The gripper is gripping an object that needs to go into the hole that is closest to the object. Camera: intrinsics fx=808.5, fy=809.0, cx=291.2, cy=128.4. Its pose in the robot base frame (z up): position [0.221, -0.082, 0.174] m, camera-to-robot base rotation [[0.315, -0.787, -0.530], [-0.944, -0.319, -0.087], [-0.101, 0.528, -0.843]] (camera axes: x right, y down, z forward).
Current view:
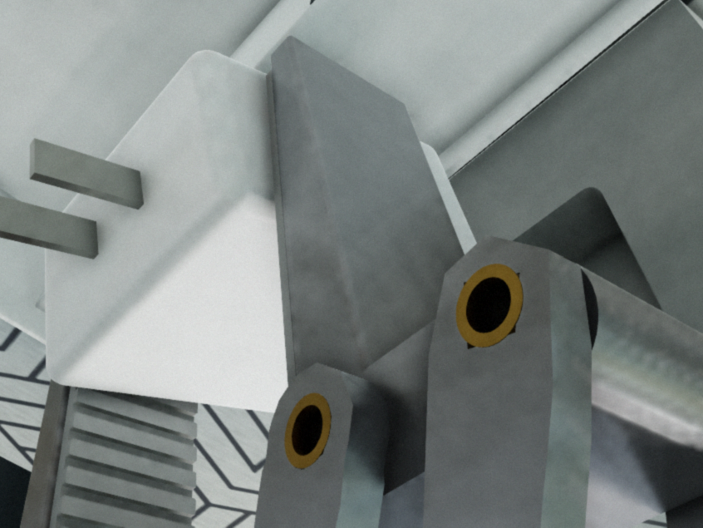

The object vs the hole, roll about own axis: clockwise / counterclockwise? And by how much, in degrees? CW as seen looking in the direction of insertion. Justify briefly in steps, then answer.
Across its leading end, its midline runs from [350, 223] to [393, 355]
Matched to the hole, that would run from [350, 223] to [393, 355]
So it's rolled about 0°
Final answer: 0 degrees
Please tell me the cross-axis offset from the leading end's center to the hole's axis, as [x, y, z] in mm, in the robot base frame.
[5.3, -1.1, -3.2]
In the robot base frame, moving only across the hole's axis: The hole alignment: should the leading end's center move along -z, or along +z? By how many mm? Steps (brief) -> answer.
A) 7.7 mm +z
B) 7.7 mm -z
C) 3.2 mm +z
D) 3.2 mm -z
Move down in the image ≈ -6.3 mm, along [-0.78, 0.13, 0.61]
Move farther from the camera ≈ -0.8 mm, along [-0.52, 0.40, -0.75]
z: -6.3 × 0.61 + -0.8 × -0.75 = -3.2 mm
Final answer: D
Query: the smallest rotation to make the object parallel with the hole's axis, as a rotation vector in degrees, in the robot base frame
[-9, 4, -1]
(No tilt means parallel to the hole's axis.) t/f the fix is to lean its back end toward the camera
false
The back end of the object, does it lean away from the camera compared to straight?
No
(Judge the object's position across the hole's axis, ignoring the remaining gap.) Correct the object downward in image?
No
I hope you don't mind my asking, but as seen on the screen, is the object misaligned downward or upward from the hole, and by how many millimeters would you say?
Downward, 6.3 mm
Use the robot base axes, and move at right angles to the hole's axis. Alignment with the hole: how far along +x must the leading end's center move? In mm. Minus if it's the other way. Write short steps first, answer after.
Move down in the image ≈ -6.3 mm, along [-0.78, 0.13, 0.61]
Move farther from the camera ≈ -0.8 mm, along [-0.52, 0.40, -0.75]
x: -6.3 × -0.78 + -0.8 × -0.52 = 5.3 mm
Final answer: 5.3
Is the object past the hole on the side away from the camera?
Yes
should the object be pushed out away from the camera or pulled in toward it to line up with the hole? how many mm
pulled in toward the camera, 0.8 mm
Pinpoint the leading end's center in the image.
[370, 285]
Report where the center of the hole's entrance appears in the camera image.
[518, 319]
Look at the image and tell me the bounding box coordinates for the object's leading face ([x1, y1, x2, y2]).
[275, 146, 497, 419]
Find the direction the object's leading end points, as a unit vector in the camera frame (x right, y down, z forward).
[0.76, 0.30, 0.57]
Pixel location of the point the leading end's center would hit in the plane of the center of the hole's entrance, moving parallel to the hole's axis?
[502, 346]
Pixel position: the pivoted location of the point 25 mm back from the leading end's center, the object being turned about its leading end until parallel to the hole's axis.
[262, 234]
